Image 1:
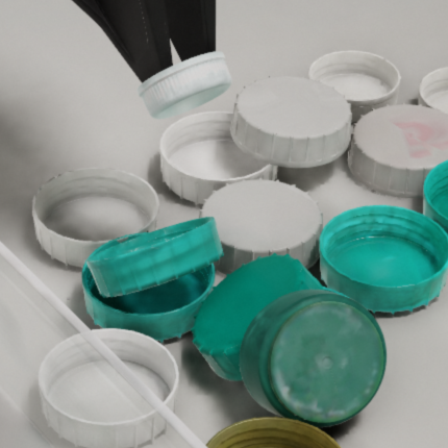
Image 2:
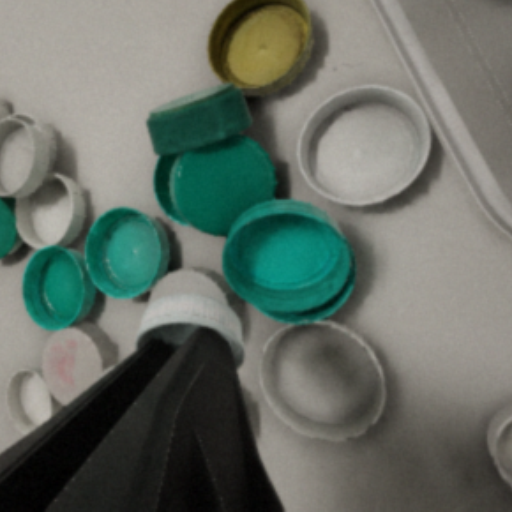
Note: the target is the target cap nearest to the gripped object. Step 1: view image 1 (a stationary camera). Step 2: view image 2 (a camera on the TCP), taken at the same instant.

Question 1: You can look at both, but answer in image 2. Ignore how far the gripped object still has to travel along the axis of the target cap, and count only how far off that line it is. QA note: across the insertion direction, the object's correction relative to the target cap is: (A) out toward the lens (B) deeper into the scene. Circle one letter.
B
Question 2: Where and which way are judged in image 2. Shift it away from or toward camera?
Away
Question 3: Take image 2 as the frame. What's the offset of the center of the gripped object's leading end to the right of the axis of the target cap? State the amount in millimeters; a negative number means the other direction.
-25.4
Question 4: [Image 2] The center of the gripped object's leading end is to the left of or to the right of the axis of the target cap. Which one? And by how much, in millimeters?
Left, 25.4 mm
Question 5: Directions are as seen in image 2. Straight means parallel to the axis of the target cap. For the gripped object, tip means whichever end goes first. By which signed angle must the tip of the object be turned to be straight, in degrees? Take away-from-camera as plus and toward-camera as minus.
+11°
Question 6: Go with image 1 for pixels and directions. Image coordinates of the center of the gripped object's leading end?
(193, 102)
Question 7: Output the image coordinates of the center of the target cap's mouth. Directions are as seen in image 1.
(150, 239)
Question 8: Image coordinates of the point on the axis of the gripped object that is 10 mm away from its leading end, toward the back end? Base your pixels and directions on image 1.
(179, 71)
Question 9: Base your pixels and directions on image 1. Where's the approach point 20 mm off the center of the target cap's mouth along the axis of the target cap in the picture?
(128, 176)
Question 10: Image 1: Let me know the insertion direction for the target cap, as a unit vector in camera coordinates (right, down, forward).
[0.33, 0.94, 0.09]
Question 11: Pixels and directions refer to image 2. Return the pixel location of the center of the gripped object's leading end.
(191, 320)
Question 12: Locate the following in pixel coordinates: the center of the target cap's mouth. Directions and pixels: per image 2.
(283, 266)
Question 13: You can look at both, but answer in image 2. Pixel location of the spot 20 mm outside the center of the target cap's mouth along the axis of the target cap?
(285, 307)
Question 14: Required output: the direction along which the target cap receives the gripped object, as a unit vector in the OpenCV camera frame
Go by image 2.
[0.23, -0.52, 0.82]
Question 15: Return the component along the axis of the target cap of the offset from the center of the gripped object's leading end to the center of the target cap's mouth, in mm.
34.7 mm
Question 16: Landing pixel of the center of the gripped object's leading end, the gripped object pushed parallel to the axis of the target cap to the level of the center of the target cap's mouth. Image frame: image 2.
(207, 248)
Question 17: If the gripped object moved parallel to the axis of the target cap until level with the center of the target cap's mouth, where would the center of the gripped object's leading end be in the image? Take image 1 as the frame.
(230, 213)
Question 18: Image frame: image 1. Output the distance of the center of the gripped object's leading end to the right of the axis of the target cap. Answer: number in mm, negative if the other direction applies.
25.2
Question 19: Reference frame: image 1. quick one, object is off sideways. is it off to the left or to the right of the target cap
to the right
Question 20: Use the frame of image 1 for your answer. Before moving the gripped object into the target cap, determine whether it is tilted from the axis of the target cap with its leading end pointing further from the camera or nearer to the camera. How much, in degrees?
Nearer, 11°
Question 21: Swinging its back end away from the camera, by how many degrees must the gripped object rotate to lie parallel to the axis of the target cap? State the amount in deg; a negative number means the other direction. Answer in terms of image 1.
-11
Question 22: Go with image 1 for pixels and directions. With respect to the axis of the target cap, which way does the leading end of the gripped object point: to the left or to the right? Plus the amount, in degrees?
Right, 4°
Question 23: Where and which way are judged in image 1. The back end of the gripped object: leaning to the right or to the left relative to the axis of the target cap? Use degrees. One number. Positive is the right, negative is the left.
-4
